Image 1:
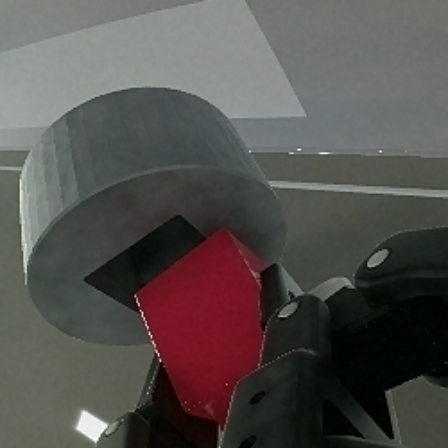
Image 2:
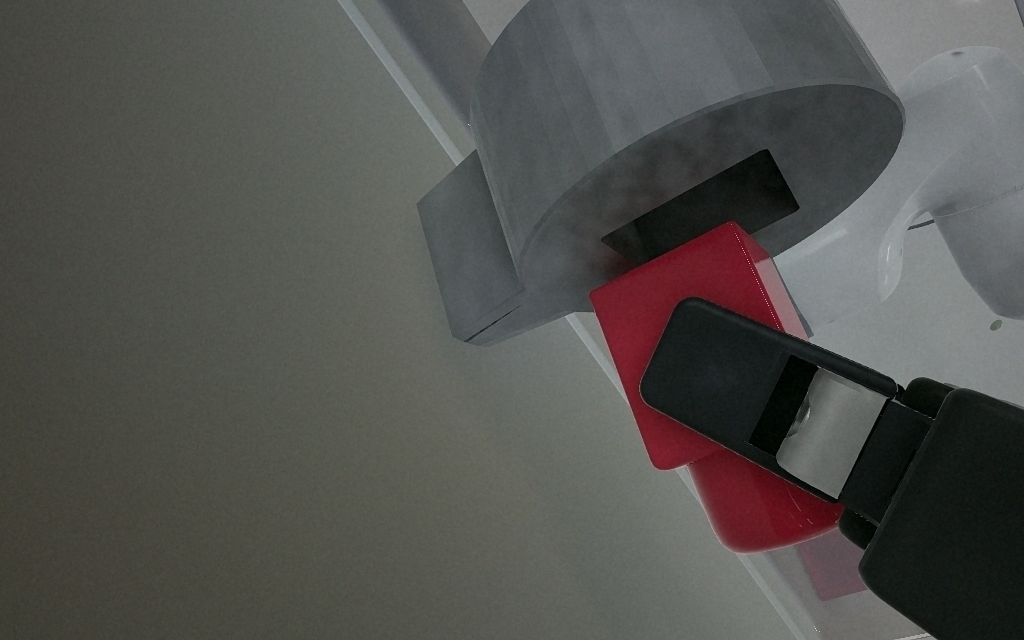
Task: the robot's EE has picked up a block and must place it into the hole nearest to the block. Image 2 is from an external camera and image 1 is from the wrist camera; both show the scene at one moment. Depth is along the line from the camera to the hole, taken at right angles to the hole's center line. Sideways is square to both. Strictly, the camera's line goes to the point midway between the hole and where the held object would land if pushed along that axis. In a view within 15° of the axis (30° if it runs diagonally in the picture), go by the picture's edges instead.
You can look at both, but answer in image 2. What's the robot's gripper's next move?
Swing the block's tail end 4 deg nearer to the camera, pivoting on its leading end. Shift the block 0.0081 m to the right and 0.0094 m nearer to the camera. Then guide it straight in.
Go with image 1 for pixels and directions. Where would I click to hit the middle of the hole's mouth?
(163, 273)
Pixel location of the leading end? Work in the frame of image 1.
(206, 282)
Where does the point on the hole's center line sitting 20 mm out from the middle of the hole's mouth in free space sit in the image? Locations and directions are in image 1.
(183, 331)
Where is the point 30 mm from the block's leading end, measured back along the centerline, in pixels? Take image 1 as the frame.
(250, 367)
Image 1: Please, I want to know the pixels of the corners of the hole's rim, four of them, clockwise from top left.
(81, 279), (178, 213), (237, 266), (151, 320)
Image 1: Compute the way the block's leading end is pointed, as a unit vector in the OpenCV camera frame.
[-0.40, -0.61, 0.68]
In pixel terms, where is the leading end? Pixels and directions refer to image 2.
(681, 272)
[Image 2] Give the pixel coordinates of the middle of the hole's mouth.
(704, 223)
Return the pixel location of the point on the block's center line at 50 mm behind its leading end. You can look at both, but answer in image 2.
(779, 503)
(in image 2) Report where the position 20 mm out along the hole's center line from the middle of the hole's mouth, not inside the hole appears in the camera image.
(744, 312)
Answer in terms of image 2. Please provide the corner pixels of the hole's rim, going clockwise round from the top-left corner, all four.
(598, 239), (767, 146), (800, 209), (658, 280)
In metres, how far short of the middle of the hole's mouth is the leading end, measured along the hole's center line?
0.0040 m
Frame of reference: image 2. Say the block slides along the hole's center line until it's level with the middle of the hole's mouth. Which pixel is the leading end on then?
(674, 255)
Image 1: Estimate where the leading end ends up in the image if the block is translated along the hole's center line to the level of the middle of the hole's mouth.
(202, 272)
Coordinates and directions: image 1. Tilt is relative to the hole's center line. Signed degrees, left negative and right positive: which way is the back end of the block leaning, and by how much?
+4°
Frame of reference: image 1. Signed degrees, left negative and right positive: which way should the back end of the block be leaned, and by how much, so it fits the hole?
-4°
